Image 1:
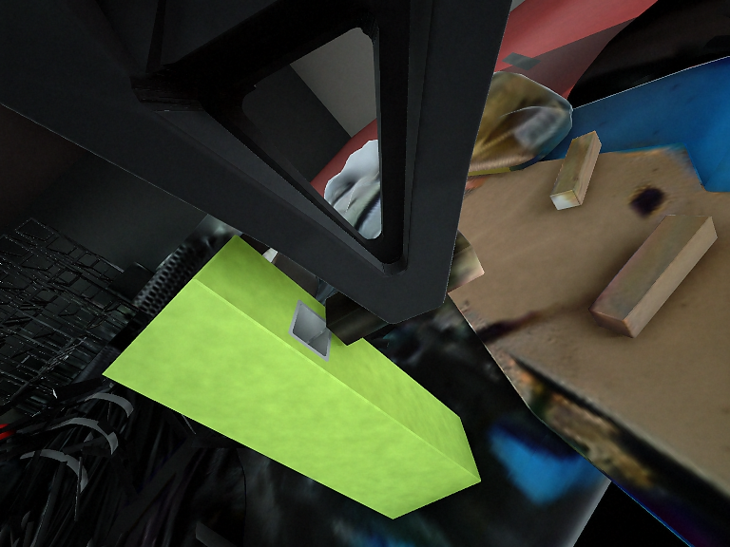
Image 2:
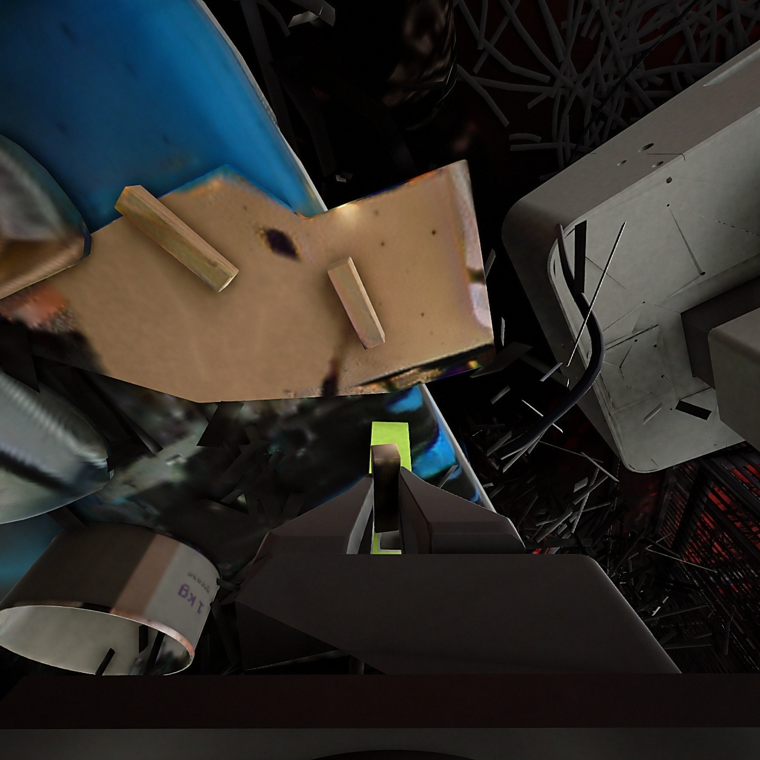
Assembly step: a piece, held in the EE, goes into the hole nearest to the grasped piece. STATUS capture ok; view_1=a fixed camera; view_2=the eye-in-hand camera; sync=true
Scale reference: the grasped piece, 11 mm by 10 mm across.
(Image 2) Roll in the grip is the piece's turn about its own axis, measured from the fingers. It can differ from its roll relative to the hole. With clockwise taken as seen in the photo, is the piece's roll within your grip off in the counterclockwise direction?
Yes

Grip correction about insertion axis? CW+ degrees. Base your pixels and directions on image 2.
+8.1°

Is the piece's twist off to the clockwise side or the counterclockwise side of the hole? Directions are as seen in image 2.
counterclockwise

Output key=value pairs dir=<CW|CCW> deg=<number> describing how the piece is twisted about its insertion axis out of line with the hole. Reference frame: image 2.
dir=CCW deg=8.9

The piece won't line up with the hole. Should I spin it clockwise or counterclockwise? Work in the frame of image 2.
Spin it 8.9° clockwise.

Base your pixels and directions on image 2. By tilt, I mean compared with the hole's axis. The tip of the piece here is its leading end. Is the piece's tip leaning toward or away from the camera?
It's leaning toward the camera.

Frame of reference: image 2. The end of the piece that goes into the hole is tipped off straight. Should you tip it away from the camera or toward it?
away

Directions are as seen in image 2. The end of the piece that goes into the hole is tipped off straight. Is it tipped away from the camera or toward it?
toward

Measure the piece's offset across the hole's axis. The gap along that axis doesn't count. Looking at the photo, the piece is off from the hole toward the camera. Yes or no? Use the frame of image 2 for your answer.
No

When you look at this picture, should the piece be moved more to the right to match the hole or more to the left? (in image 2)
right

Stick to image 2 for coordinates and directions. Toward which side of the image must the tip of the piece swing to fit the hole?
Left
